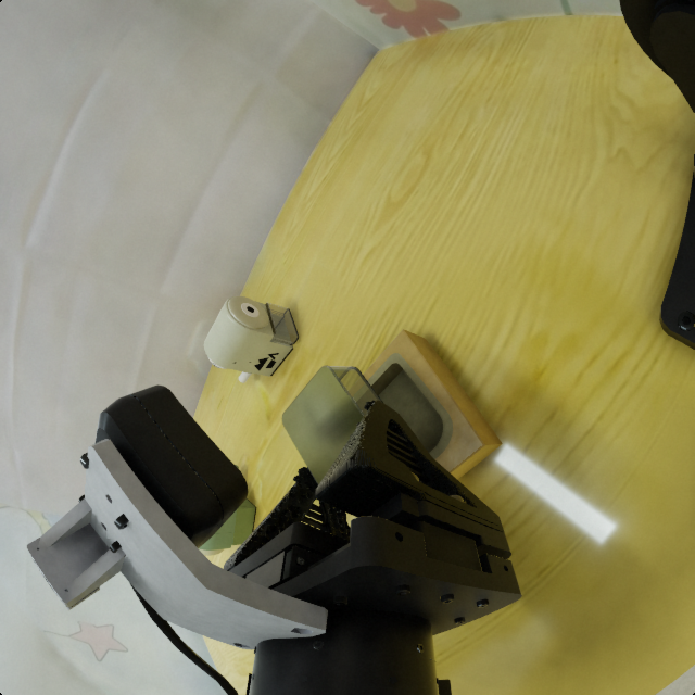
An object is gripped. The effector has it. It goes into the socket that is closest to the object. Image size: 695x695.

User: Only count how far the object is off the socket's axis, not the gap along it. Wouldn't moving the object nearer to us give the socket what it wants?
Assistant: Yes
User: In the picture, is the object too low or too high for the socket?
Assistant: It's too low in the picture.
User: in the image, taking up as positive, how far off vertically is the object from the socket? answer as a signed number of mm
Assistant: -6.7 mm
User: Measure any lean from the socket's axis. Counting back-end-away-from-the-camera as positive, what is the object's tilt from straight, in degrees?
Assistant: -9 degrees
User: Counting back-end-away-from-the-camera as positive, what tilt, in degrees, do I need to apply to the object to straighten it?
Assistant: 9 degrees
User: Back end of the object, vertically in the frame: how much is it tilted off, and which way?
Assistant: 10°, down
